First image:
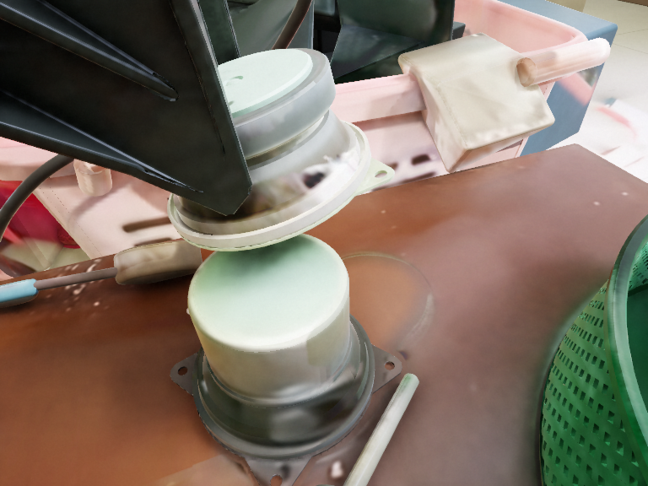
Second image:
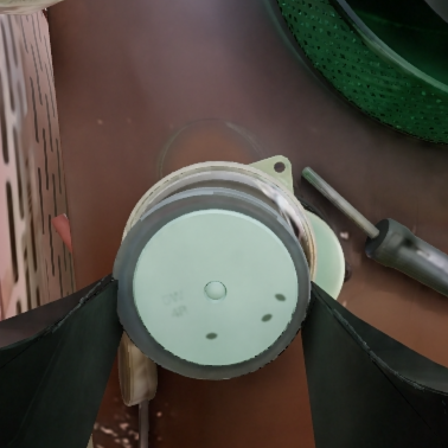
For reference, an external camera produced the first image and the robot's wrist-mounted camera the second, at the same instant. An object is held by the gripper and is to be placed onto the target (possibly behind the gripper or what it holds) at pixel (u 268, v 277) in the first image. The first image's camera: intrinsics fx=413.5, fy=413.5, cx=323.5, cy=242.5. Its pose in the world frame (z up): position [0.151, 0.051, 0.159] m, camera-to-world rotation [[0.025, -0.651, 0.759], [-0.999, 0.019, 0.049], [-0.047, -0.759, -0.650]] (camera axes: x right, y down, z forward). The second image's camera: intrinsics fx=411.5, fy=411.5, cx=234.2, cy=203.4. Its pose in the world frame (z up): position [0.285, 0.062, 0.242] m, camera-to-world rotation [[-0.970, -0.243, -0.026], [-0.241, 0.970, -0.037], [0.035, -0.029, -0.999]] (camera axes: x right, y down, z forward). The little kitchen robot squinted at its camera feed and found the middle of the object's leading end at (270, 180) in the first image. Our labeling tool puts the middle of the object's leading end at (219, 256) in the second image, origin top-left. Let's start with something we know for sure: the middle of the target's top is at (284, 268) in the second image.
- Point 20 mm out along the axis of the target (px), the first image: (259, 233)
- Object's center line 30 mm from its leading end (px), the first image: (239, 103)
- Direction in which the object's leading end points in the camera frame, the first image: [0.26, 0.73, 0.63]
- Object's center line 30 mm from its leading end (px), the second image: (215, 285)
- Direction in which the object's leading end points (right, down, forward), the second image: [0.01, -0.18, 0.98]
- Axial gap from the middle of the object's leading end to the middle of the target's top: 20.7 mm
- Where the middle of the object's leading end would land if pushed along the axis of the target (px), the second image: (219, 252)
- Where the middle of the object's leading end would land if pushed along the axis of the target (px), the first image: (277, 224)

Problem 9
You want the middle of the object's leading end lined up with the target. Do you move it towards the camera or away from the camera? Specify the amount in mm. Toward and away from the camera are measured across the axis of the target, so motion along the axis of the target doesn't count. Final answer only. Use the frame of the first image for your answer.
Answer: Towards, 29.1 mm

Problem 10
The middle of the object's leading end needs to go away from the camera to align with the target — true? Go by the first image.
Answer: No

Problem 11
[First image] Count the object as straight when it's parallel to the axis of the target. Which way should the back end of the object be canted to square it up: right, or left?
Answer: It should be canted right.

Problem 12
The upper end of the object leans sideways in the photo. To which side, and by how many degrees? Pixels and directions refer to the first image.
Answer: Left, 12°

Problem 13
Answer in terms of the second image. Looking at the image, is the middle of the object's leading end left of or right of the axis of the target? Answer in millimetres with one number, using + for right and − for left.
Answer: -29.0

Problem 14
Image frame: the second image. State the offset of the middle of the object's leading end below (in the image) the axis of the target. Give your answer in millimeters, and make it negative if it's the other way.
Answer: -7.3
